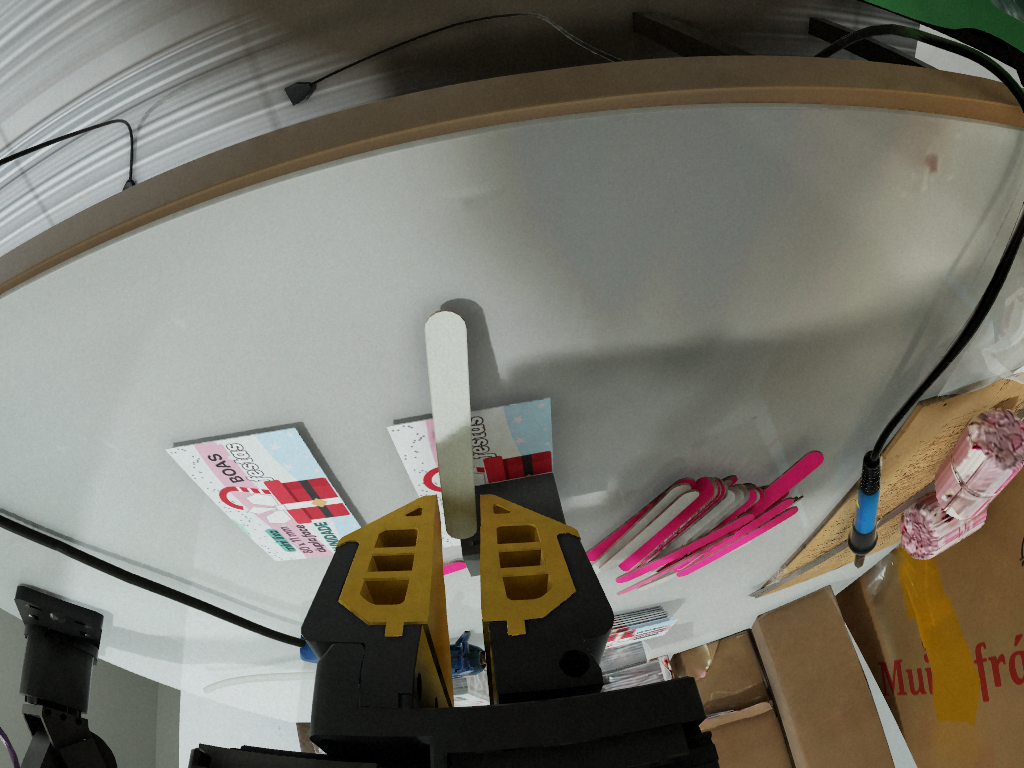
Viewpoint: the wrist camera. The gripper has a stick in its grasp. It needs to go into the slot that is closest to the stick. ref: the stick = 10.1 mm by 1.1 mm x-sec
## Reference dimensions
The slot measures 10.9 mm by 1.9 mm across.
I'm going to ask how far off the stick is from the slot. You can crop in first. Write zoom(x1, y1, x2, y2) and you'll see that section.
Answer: zoom(390, 460, 520, 590)
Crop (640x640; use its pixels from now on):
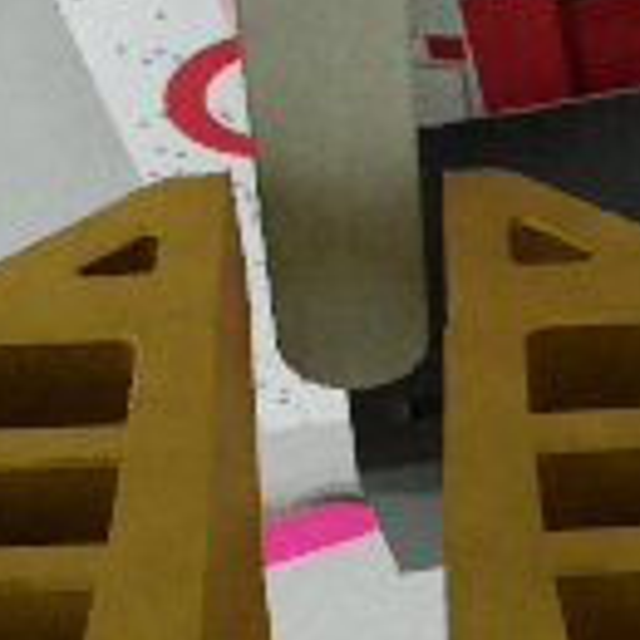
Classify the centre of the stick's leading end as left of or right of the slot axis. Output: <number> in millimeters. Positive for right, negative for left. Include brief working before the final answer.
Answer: Leading end at (356, 384), slot at (483, 395)
Gap along the axis ≈ 5.4 mm
Pushed straight in, it lands at (370, 416)
Its miss has a component of 113.6 px left
Scale that way ≈ 14.54 px/mm
Offset = 113.6 / 14.54 = 7.8 mm
Final answer: -7.8
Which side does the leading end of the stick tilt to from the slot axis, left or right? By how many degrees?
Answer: 10° left
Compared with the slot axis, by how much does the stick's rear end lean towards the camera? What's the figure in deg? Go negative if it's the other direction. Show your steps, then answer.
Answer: If it were straight, the stick would be seen about 26° from end-on
It's seen about 40° from end-on
Its rear end leans 40 - 26 = 14° farther from the camera, so its leading end points closer to the camera
Final answer: -14
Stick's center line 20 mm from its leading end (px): (337, 176)
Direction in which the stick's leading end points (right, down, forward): [0.00, 0.84, 0.55]
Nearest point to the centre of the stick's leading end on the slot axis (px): (473, 363)
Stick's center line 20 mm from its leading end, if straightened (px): (302, 247)
